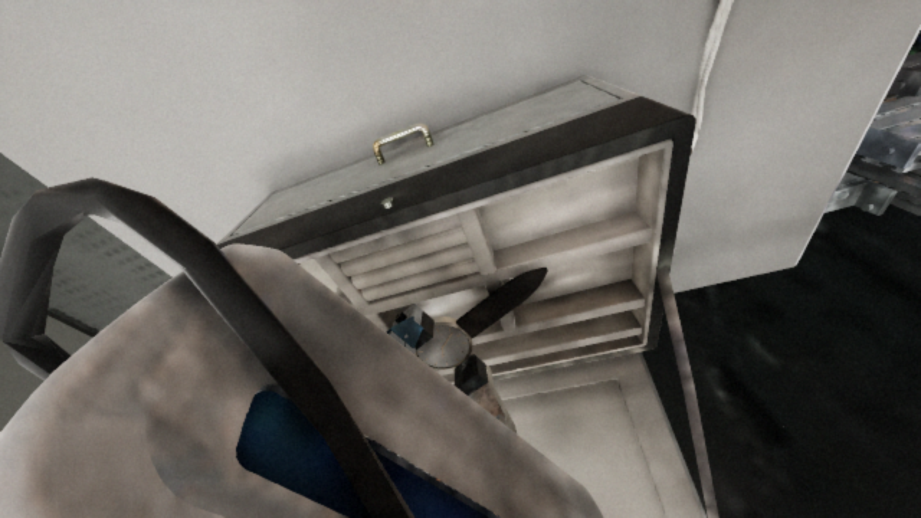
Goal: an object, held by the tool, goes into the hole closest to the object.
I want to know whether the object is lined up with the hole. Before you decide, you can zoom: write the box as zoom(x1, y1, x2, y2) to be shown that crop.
zoom(300, 200, 520, 420)
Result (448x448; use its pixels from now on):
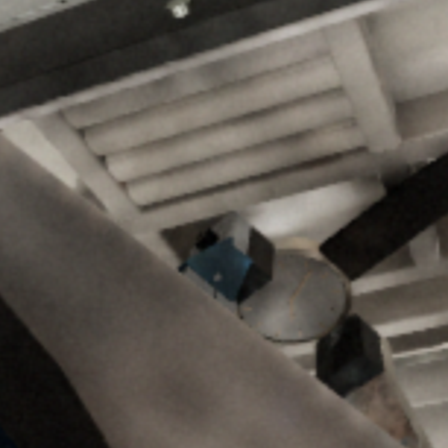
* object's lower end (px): [291, 282]
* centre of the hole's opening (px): [291, 249]
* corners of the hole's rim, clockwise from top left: [155, 231], [379, 173], [416, 266], [220, 310]
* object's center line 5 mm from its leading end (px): [291, 293]
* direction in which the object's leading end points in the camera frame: [-0.05, -0.41, 0.91]
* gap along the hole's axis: 11 mm
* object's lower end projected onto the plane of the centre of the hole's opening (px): [292, 251]
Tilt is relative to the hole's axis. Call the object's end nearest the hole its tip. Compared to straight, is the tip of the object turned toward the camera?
No
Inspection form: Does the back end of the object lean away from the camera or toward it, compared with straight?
The back end leans 15° toward the camera.
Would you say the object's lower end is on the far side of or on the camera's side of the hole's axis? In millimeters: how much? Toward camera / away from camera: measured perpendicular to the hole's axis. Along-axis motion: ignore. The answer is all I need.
far side, 1 mm
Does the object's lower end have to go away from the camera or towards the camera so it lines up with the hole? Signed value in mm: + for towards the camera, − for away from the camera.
1
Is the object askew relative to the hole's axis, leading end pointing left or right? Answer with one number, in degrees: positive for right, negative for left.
0
